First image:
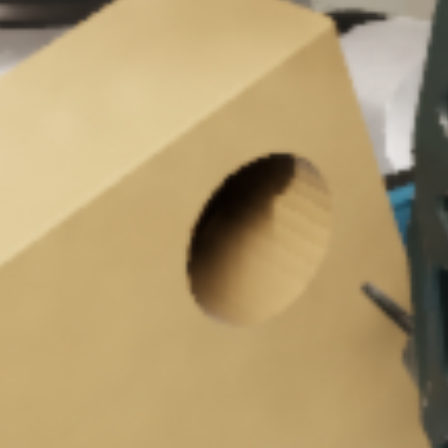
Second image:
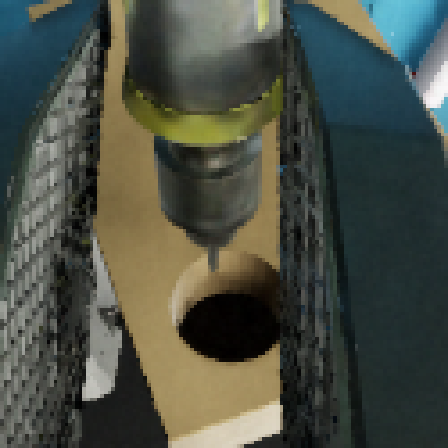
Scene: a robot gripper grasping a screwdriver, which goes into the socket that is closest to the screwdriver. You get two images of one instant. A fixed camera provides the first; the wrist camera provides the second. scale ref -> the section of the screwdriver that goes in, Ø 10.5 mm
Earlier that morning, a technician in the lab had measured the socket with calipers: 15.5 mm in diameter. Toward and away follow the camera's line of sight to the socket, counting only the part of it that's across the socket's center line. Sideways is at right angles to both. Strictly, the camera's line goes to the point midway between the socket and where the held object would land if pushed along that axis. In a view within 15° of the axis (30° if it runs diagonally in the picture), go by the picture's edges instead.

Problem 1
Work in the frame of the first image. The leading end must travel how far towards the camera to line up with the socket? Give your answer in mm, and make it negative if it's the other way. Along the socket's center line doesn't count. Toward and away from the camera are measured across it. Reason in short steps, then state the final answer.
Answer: The first image: leading end at (364, 285), socket at (262, 240)
The second image: leading end at (213, 269), socket at (231, 305)
Let g be the gap along the axis, d the offset away from the first image's camera, and s the offset downward in the first image
s ≈ -1.0 mm
In the first image it looks 8.8 mm out along the axis: 0.71 g + 0.7 d = 8.8
In the second image it looks -2.2 mm across the axis (right is positive): -0.8 d + 0.59 s = -2.2
Solving: g = 10.4 mm, d = 2.0 mm
=> 2.0
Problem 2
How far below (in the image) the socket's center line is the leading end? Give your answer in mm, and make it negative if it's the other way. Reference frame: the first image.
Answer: -1.0
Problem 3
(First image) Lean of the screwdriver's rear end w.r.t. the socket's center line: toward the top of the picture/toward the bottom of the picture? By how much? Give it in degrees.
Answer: 9° down
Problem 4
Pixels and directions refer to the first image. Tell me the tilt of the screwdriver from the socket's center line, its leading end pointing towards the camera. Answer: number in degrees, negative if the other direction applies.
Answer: 9
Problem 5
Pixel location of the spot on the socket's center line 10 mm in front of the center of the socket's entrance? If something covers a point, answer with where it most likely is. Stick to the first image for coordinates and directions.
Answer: (340, 286)
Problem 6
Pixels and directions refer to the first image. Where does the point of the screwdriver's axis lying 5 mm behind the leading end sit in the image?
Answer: (406, 322)
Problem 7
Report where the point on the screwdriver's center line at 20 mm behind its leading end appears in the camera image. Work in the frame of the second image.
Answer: (207, 146)
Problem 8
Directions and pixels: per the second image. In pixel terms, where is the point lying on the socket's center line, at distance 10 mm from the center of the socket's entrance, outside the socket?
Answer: (232, 275)
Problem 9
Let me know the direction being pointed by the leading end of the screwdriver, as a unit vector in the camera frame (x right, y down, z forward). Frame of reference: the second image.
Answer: [-0.01, 0.77, 0.64]
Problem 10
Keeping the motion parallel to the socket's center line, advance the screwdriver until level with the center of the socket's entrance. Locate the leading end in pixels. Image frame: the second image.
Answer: (214, 301)
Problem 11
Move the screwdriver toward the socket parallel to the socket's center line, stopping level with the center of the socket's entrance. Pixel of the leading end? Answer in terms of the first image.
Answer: (282, 239)
